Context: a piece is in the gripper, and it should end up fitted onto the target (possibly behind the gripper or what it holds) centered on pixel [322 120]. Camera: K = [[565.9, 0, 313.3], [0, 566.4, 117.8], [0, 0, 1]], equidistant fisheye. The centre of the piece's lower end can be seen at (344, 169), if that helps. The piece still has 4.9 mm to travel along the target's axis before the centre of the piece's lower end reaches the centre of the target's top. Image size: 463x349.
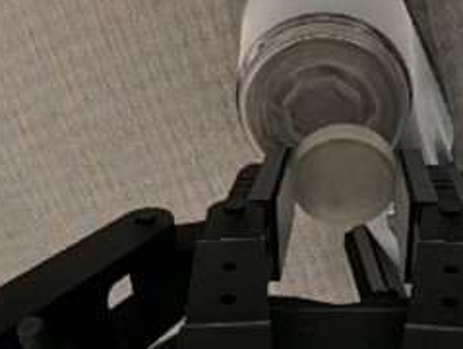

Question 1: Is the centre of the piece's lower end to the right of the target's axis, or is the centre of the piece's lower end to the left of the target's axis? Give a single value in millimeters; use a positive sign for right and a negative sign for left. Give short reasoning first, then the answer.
Leading end at (344, 169), target at (322, 120)
Gap along the axis ≈ 4.9 mm
Pushed straight on, it lands at (343, 161)
Its miss has a component of 21.7 px right
Scale that way ≈ 3.39 px/mm
Offset = 21.7 / 3.39 = 6.4 mm
=> +6.4
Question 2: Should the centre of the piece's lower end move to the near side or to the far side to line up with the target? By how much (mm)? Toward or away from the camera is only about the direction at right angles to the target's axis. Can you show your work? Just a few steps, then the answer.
Leading end at (344, 169), target at (322, 120)
Gap along the axis ≈ 4.9 mm
Pushed straight on, it lands at (343, 161)
Its miss has a component of 41.1 px to the far side
Scale that way ≈ 3.06 px/mm
Offset = 41.1 / 3.06 = 13.4 mm
=> 13.4 mm to the near side
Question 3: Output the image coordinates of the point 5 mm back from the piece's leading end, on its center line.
(344, 178)
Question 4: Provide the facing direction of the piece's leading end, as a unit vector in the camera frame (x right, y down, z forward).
[0.05, -0.45, 0.89]
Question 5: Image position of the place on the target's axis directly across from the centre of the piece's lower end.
(322, 127)
